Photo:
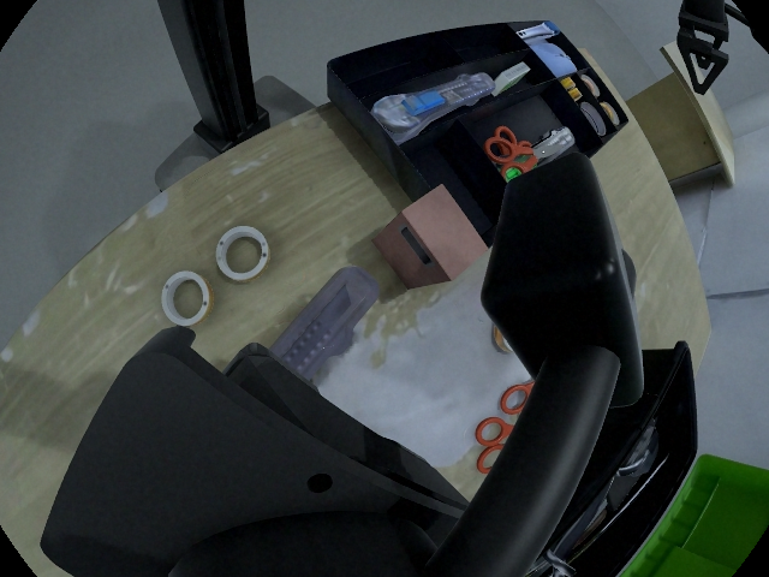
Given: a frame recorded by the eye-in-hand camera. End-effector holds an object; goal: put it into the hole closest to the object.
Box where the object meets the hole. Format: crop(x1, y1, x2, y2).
crop(200, 150, 460, 410)
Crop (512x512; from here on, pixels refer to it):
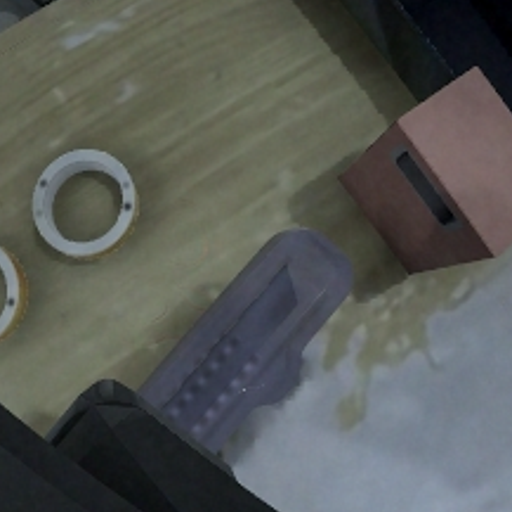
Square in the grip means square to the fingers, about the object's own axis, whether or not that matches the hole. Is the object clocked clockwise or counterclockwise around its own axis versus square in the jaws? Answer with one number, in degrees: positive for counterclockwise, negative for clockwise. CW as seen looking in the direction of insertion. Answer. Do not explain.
-1
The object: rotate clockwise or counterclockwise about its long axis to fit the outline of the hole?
Counterclockwise
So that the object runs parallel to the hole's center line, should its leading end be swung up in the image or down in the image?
Down
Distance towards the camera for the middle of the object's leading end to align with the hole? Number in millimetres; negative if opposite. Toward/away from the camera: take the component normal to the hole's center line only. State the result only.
-6.8
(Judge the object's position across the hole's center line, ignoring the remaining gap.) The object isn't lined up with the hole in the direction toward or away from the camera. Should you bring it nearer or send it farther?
Farther
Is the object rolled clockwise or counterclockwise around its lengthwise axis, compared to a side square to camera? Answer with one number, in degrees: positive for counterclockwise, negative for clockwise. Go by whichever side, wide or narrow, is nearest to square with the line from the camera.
-20
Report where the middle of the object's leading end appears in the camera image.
(328, 244)
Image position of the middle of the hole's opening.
(424, 189)
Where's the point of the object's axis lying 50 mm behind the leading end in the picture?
(194, 401)
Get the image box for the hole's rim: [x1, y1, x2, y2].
[393, 150, 457, 226]
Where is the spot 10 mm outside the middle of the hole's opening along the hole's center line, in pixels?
(397, 210)
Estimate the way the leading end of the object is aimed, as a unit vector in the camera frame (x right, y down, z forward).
[0.62, -0.74, 0.25]
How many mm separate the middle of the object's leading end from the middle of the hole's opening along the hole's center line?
32.5 mm
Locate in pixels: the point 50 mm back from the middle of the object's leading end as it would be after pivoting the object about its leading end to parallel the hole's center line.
(166, 372)
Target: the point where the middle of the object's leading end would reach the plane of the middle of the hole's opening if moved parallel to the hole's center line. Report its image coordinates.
(424, 171)
